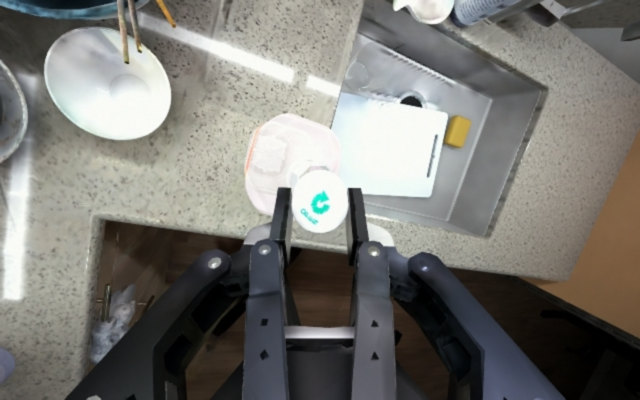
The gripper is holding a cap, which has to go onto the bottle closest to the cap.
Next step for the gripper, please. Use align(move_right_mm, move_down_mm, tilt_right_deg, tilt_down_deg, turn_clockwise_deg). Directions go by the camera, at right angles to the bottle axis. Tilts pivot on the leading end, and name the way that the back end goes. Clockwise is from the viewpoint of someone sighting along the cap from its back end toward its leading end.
align(0.5, -6.7, 17, 1, 0)
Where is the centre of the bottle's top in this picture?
(317, 183)
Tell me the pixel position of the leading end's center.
(320, 197)
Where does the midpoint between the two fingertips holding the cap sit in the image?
(319, 199)
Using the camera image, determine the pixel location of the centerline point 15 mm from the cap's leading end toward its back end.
(320, 203)
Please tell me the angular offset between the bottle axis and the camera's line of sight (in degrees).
20°
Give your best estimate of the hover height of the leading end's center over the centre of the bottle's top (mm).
7.8 mm
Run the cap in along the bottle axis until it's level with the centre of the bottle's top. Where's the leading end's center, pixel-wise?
(316, 194)
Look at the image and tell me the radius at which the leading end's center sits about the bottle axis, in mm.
6.7 mm
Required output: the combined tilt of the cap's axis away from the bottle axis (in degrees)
17°
